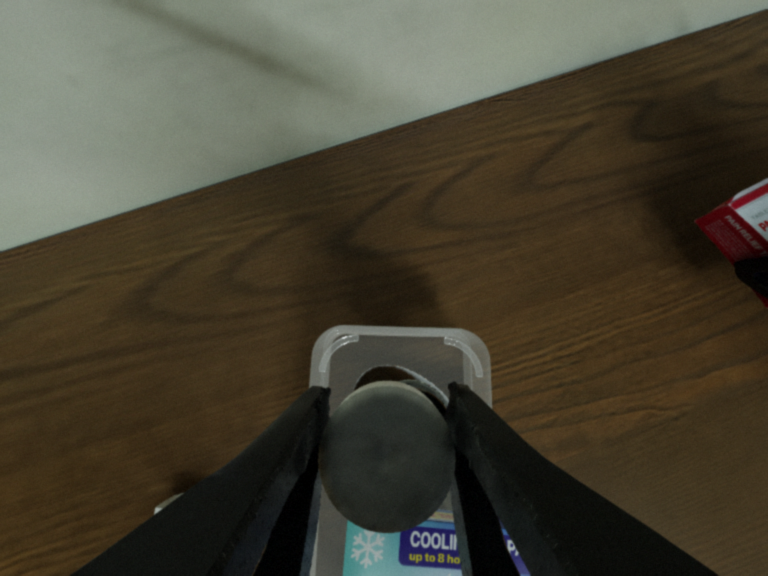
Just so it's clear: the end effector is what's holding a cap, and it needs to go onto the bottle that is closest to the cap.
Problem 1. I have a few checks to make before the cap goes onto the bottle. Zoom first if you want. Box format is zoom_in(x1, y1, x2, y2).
zoom_in(280, 326, 530, 576)
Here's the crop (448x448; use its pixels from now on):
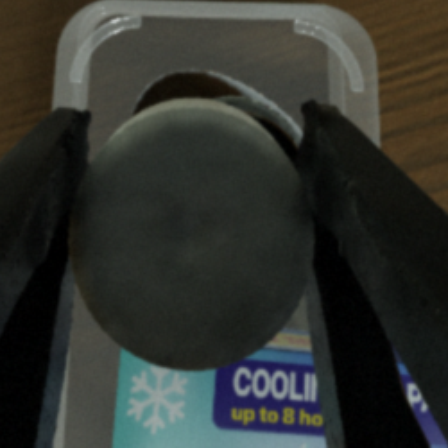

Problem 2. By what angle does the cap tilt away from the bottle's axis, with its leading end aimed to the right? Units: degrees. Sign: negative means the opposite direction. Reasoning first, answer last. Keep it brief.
Leading end at [191, 207]
10 mm back along its center line: [191, 225]
If it were straight, that would be at [191, 222]
The difference has a component of 0.0 px to the left
At about 7.85 px/mm, that's 0.0 / 7.85 = 0.0 mm
Its rear end leans asin(0.0 / 10) = 0° that way
So: 0

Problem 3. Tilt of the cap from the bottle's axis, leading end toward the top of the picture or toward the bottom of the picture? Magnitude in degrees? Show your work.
Leading end at [191, 207]
10 mm back along its center line: [191, 225]
If it were straight, that would be at [191, 222]
The difference has a component of 3.1 px toward the bottom of the picture
At about 8.46 px/mm, that's 3.1 / 8.46 = 0.4 mm
Its rear end leans asin(0.4 / 10) = 2° that way, so its leading end points toward the top of the picture
So: 2 degrees up
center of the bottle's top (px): [238, 187]
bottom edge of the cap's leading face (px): [192, 324]
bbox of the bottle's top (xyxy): [166, 112, 310, 265]
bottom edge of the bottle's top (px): [239, 266]
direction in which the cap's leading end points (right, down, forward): [0.01, 0.19, 0.98]
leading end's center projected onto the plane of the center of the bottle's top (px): [192, 185]
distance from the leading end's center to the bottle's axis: 7.9 mm
